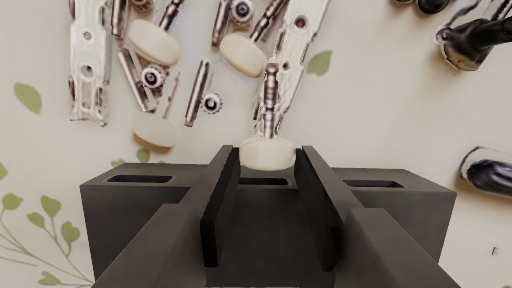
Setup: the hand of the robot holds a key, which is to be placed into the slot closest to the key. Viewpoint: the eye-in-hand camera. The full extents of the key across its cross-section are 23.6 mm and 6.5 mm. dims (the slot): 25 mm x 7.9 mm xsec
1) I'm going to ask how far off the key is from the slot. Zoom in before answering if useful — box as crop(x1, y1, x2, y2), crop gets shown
crop(140, 40, 350, 250)
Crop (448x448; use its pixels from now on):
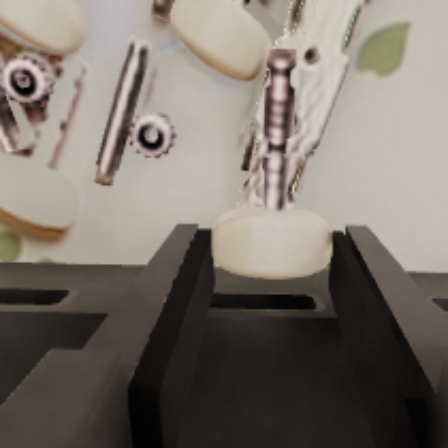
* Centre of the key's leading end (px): (270, 274)
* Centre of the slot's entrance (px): (254, 301)
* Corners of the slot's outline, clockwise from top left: (194, 292), (311, 295), (318, 310), (190, 307)
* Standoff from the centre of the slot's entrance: 6.1 mm
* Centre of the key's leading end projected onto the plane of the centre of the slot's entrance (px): (268, 302)

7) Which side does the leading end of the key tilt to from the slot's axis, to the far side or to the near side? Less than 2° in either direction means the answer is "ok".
Far side

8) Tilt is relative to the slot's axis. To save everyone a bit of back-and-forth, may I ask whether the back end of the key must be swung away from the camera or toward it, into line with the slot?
Away
